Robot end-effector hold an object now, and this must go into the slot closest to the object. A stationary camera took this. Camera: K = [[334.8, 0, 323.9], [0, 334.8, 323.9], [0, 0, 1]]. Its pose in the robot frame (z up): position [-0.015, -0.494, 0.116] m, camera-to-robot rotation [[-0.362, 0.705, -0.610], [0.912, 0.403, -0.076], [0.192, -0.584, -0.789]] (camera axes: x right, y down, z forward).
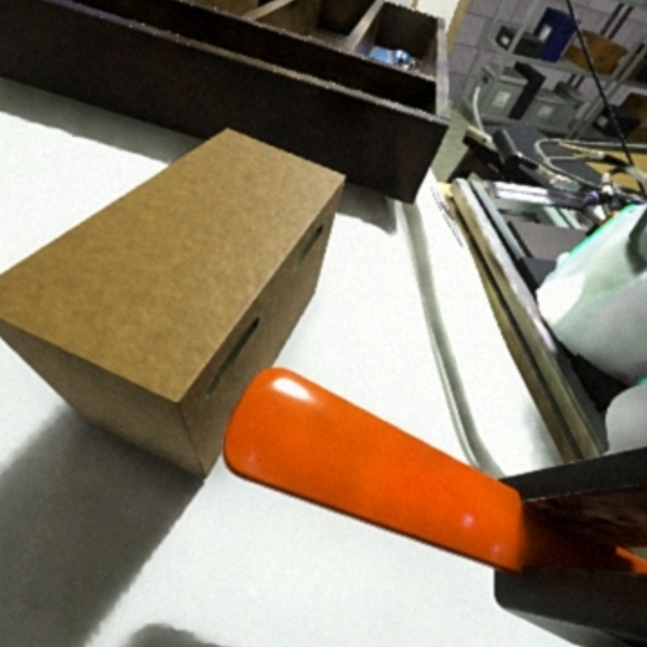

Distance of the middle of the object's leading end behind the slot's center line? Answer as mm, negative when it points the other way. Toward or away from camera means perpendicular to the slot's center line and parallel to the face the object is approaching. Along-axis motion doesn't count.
-11.1
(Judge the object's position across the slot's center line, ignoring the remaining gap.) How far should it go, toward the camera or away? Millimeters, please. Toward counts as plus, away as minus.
-11.1 mm
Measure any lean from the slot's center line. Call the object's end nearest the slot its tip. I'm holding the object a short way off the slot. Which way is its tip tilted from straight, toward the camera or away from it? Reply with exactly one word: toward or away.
toward
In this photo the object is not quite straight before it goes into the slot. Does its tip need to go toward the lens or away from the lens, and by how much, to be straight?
Away from the lens, 7.5°
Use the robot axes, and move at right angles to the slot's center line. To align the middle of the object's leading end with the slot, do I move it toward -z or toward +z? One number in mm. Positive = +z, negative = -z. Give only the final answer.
-6.5
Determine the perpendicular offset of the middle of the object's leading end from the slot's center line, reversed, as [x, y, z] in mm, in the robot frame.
[-12.9, 0.0, -6.5]
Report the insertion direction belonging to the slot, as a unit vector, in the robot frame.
[0.00, -1.00, 0.00]
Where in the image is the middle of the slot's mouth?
[234, 353]
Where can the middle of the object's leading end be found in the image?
[236, 403]
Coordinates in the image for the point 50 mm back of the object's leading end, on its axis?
[463, 510]
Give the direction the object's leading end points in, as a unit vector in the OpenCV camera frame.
[-0.90, -0.44, -0.05]
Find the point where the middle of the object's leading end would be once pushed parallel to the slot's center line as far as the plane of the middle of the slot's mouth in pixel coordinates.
[199, 386]
